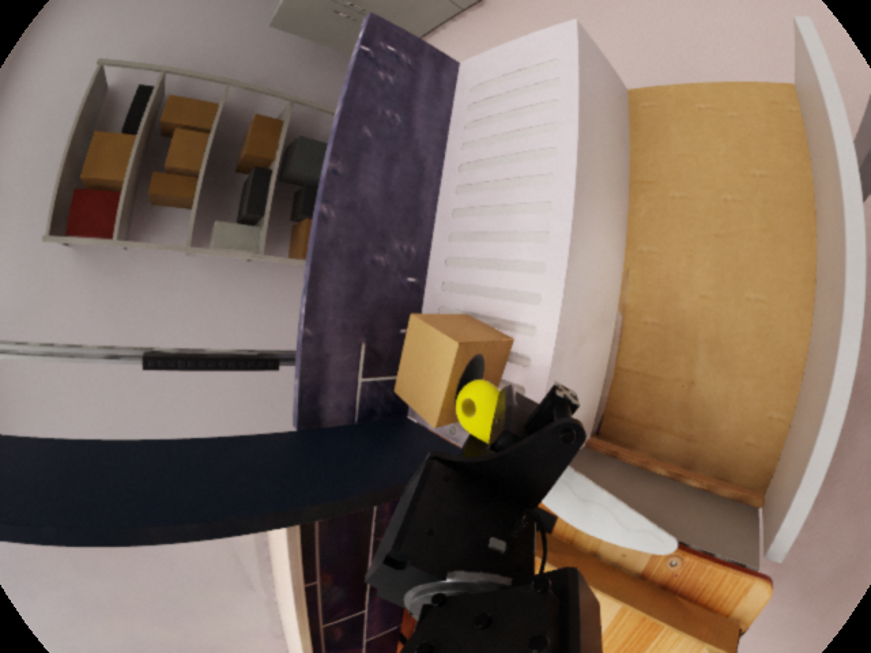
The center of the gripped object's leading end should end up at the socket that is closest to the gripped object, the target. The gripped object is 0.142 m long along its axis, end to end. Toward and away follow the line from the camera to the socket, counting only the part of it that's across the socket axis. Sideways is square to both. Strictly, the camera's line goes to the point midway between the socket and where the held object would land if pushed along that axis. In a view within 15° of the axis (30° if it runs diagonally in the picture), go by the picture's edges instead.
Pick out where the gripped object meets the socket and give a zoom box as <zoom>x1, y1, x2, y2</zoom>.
<zoom>360, 320, 610, 570</zoom>
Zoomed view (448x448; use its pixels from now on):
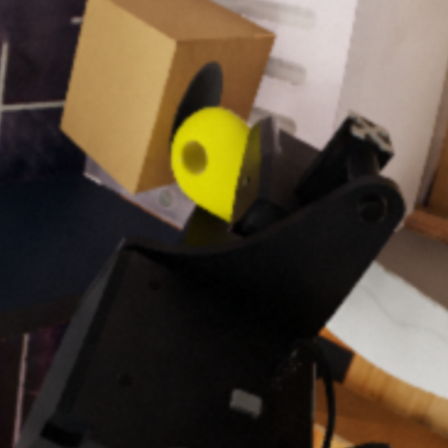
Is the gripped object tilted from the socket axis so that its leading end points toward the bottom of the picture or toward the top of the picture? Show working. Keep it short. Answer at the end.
Leading end at (181, 130)
50 mm back along its center line: (303, 232)
If it were straight, that would be at (302, 219)
The difference has a component of 11.4 px toward the bottom of the picture
At about 3.63 px/mm, that's 11.4 / 3.63 = 3.1 mm
Its tail end leans asin(3.1 / 50) = 4° that way, so its leading end points toward the top of the picture
Answer: up
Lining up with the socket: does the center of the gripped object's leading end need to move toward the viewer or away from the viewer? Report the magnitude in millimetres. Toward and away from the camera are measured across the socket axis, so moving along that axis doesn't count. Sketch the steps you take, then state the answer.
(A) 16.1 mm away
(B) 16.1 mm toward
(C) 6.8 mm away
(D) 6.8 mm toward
Leading end at (181, 130), socket at (196, 114)
Gap along the axis ≈ 3.6 mm
Pushed straight in, it lands at (173, 125)
Its miss has a component of 12.2 px toward the viewer
Scale that way ≈ 1.8 px/mm
Offset = 12.2 / 1.8 = 6.8 mm
Answer: C
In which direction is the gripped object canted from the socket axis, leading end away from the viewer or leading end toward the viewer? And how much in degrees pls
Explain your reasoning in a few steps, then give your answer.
If it were straight, the gripped object would be seen about 55° from end-on
It's seen about 66° from end-on
Its tail end leans 66 - 55 = 11° away from the viewer, so its leading end points toward the viewer
Answer: 11° toward
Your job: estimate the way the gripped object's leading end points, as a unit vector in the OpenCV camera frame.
[-0.66, -0.50, 0.56]
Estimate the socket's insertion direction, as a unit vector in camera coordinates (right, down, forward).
[-0.61, -0.37, 0.70]
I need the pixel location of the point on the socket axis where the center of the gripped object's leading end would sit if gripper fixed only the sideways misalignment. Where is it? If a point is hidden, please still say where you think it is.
(203, 120)
